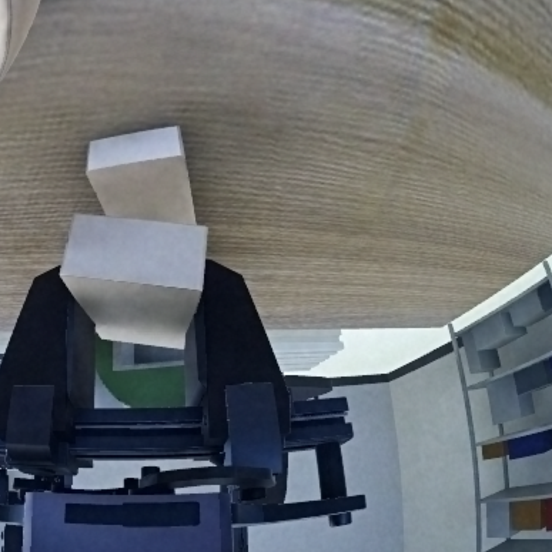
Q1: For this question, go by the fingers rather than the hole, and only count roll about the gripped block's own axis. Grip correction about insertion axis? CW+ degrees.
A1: -9°
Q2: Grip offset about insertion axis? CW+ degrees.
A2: +9°
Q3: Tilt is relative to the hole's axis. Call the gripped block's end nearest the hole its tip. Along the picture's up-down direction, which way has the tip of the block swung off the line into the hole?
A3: Upward
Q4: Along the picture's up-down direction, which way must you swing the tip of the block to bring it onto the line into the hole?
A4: Downward
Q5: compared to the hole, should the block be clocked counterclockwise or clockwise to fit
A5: counterclockwise
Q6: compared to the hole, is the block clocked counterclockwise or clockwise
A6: clockwise
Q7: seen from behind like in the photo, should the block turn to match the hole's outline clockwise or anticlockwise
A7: anticlockwise
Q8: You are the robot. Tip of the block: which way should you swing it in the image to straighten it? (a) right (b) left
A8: a
